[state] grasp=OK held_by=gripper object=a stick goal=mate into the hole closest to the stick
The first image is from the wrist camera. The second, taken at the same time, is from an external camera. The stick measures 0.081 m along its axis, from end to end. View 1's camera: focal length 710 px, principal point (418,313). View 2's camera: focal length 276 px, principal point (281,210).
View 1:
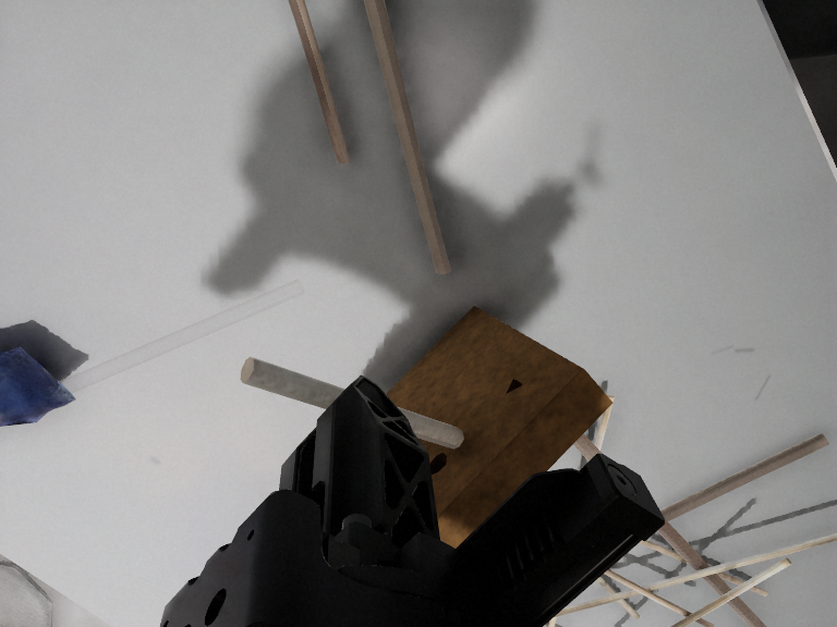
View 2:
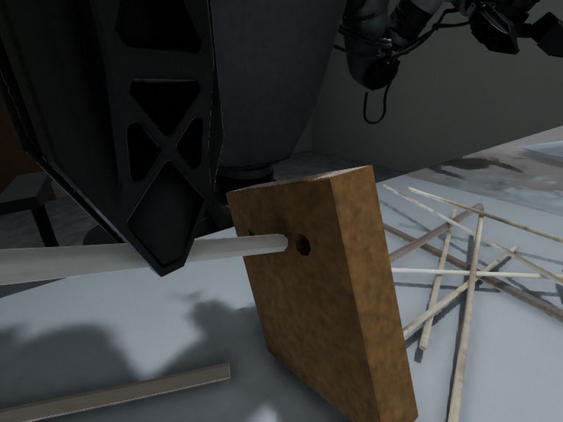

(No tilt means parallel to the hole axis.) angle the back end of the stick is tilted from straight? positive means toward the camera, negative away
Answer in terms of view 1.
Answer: +17°

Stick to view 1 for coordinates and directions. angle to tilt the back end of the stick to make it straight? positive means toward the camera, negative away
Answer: -17°

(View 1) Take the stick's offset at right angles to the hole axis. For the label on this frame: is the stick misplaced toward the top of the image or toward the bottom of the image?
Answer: Top

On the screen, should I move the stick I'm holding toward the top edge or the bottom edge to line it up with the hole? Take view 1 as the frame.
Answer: bottom

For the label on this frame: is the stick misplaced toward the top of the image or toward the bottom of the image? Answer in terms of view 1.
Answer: Top

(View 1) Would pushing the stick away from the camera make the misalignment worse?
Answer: No

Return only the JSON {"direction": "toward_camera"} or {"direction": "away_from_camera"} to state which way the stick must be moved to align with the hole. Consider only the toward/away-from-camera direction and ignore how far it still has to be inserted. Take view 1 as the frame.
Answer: {"direction": "away_from_camera"}

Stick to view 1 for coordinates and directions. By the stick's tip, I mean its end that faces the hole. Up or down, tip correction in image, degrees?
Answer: Down 18°
